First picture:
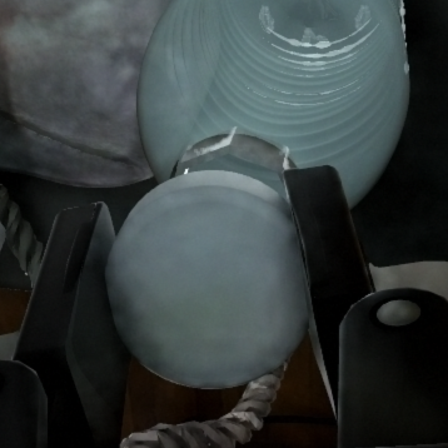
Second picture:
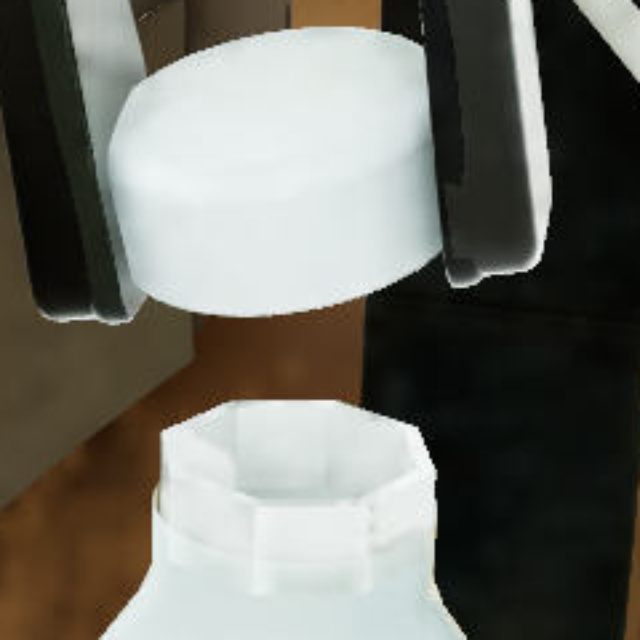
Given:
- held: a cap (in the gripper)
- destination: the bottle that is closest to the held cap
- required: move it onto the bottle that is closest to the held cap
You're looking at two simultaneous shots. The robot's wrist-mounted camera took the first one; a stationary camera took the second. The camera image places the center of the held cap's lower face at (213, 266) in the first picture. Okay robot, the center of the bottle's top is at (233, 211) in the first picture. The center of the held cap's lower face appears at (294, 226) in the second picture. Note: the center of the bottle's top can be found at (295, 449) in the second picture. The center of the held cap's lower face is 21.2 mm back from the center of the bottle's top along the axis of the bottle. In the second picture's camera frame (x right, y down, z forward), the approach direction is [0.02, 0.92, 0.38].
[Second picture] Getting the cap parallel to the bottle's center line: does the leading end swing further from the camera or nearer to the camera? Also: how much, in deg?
Nearer, 10°
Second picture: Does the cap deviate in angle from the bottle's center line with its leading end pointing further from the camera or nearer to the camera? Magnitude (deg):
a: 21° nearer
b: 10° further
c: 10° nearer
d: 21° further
b
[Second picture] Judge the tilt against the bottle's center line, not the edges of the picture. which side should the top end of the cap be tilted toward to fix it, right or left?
right
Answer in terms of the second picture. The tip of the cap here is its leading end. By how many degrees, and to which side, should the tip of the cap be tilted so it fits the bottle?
11° to the left
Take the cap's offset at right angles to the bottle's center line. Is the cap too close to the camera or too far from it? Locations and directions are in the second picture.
Too close
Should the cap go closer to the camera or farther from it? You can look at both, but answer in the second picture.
Farther
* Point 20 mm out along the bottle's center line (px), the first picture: (213, 271)
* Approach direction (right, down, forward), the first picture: [0.13, -0.45, 0.89]
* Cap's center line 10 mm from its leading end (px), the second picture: (274, 120)
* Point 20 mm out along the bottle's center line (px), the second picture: (301, 234)
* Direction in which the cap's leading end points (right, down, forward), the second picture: [0.22, 0.83, 0.51]
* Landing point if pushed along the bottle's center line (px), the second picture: (287, 456)
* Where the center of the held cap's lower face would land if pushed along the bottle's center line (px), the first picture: (234, 203)
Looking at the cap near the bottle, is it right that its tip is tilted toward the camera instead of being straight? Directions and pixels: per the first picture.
No
